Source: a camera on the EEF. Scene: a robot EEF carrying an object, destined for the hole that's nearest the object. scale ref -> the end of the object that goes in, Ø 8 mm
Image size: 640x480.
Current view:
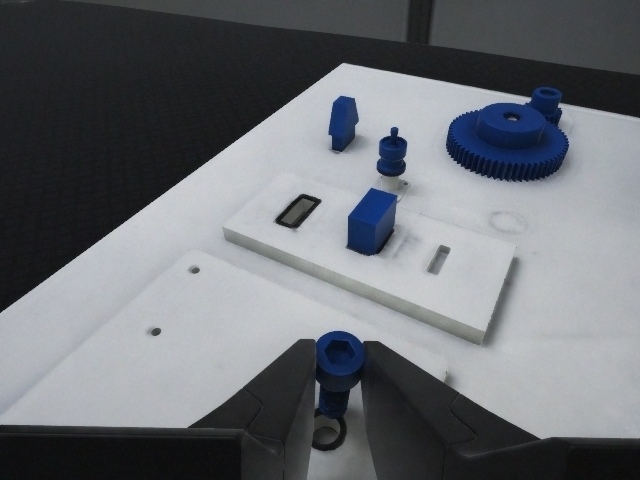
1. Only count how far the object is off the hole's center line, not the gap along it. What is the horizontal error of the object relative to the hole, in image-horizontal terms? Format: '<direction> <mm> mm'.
right 3 mm

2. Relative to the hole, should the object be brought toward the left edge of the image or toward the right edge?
It should be brought toward the left edge.

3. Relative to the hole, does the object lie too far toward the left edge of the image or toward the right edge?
It lies too far toward the right edge.

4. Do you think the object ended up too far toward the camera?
No

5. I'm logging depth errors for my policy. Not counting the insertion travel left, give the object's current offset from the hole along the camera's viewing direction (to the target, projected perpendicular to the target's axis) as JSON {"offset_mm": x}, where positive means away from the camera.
{"offset_mm": 4}

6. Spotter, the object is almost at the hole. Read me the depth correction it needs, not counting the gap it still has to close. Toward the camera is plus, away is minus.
+4 mm

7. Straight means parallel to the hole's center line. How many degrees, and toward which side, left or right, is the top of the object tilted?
4.1 degrees, right
